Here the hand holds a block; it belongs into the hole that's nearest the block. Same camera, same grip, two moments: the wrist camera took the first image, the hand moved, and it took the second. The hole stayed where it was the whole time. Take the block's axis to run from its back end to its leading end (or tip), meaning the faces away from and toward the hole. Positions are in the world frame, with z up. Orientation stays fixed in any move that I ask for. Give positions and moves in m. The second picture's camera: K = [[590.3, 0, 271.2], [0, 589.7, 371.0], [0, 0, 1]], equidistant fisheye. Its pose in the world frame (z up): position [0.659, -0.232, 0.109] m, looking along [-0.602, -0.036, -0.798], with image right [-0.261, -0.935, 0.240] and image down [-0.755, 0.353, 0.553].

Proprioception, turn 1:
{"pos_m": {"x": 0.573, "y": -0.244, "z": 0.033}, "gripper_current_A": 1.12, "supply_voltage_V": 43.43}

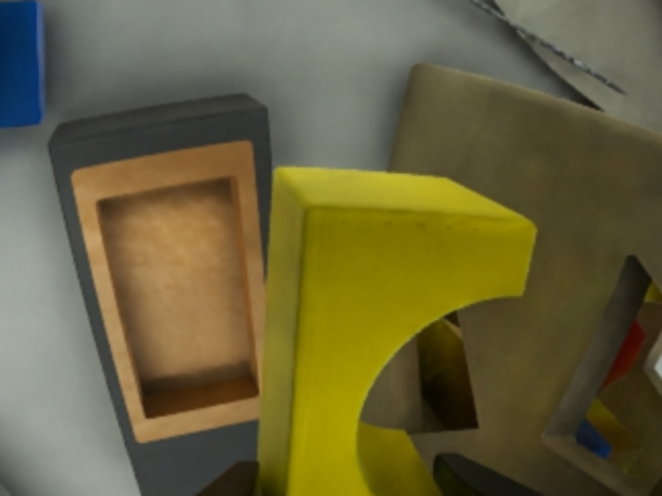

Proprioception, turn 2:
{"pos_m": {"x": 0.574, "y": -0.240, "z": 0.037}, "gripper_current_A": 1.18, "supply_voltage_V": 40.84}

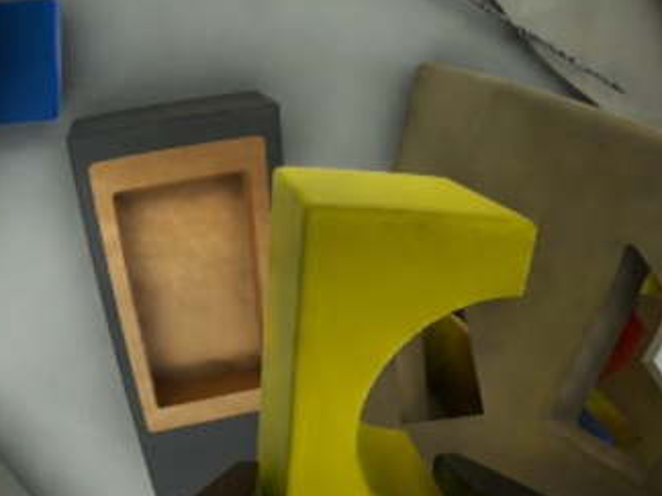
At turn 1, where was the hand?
{"x": 0.573, "y": -0.244, "z": 0.033}
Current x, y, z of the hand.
{"x": 0.574, "y": -0.240, "z": 0.037}
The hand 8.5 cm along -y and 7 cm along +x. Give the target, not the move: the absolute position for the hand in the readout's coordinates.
{"x": 0.644, "y": -0.325, "z": 0.037}
